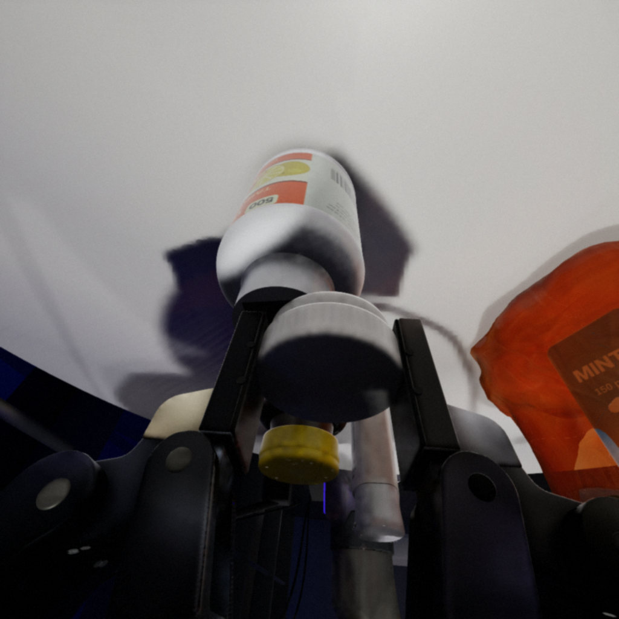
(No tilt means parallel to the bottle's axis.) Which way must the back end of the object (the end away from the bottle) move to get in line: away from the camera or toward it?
Away from the camera
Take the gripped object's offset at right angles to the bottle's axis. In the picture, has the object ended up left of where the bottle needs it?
No
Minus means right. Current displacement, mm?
-15.2 mm
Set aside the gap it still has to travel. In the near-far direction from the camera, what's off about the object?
It's too near the camera.
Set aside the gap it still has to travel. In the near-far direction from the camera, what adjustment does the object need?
Move it farther from the camera.
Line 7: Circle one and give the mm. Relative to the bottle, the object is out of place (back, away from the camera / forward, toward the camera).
Forward, toward the camera, 1.2 mm
